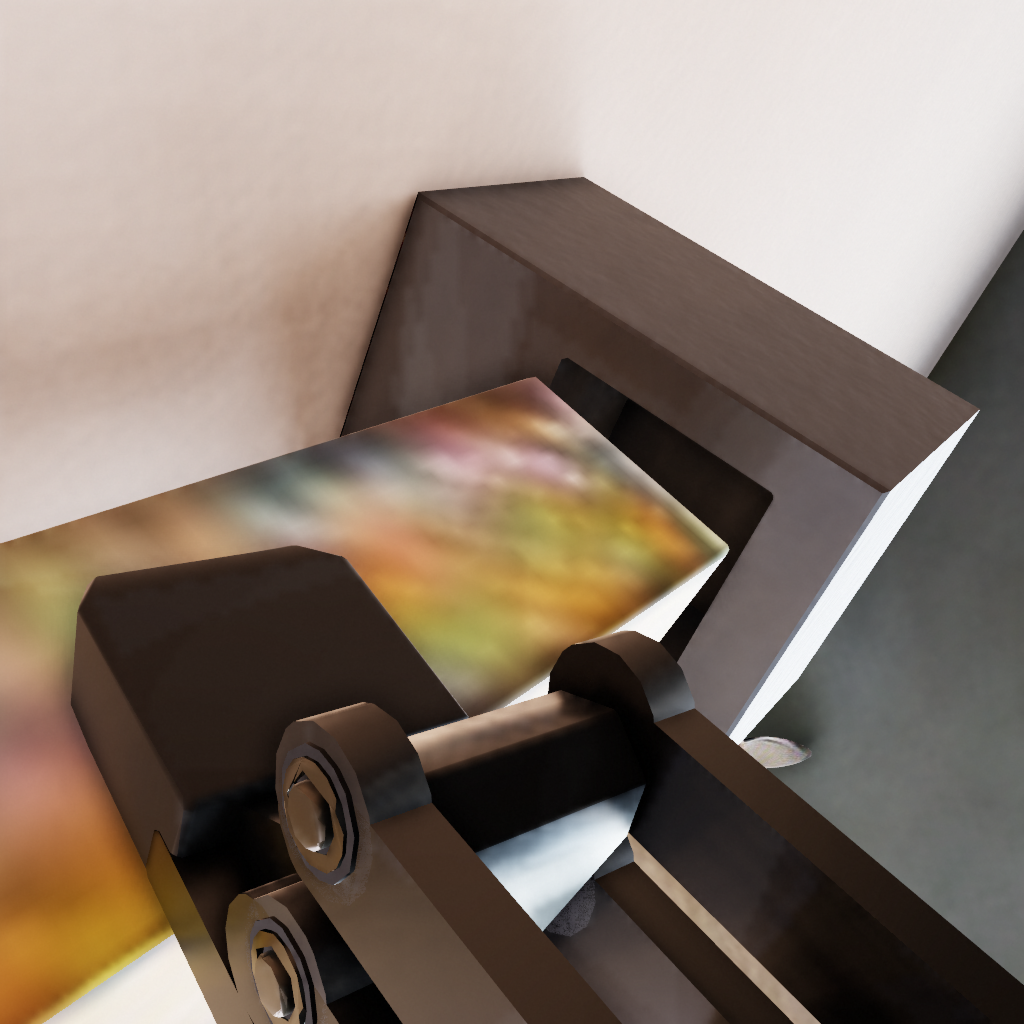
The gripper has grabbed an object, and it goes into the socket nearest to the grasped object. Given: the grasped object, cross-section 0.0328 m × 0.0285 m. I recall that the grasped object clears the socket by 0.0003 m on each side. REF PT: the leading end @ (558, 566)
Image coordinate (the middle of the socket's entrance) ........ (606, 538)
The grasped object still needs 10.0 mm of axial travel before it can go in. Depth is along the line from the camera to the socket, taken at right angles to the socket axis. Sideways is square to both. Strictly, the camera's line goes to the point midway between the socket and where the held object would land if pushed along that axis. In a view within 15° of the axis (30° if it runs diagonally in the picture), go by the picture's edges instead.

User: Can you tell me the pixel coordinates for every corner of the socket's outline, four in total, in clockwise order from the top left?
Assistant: (563, 354), (775, 495), (647, 711), (469, 573)
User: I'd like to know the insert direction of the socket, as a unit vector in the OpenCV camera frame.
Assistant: [0.56, -0.28, 0.78]
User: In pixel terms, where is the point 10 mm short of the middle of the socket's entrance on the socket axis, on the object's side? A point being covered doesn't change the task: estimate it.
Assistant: (562, 565)
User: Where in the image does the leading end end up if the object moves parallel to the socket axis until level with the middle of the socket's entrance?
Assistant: (602, 539)
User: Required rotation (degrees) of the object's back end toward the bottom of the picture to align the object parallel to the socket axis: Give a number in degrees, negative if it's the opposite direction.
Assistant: 1.4
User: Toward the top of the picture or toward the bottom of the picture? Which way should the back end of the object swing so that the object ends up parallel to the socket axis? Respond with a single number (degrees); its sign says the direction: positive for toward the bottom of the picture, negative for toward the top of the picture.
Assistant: 1.4
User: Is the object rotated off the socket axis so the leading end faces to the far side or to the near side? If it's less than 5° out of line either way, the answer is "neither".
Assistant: neither
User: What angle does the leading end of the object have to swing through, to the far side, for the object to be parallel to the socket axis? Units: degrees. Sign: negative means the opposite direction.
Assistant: 1.3
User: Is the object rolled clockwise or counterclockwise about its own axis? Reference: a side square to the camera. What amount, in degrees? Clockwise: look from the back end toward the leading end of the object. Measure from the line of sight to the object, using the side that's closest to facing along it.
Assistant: 22.5° counterclockwise
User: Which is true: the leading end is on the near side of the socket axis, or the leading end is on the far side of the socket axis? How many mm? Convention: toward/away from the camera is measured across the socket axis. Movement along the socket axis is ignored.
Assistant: 1 mm to the far side
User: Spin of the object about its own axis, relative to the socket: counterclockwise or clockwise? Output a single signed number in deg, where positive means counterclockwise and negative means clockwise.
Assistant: -6.5
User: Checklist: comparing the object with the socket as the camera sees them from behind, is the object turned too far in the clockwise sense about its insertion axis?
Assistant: Yes
